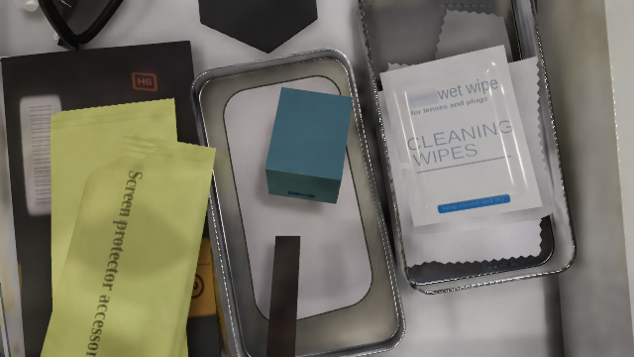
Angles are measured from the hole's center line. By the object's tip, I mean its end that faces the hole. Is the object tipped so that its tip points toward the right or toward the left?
Its tip points toward the left.
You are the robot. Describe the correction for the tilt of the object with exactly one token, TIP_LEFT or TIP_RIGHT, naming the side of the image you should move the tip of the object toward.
TIP_RIGHT
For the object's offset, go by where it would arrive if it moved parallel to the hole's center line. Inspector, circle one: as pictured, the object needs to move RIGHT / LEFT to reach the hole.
Right
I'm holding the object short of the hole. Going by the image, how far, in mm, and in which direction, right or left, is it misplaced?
2.7 mm, left
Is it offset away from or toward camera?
Away
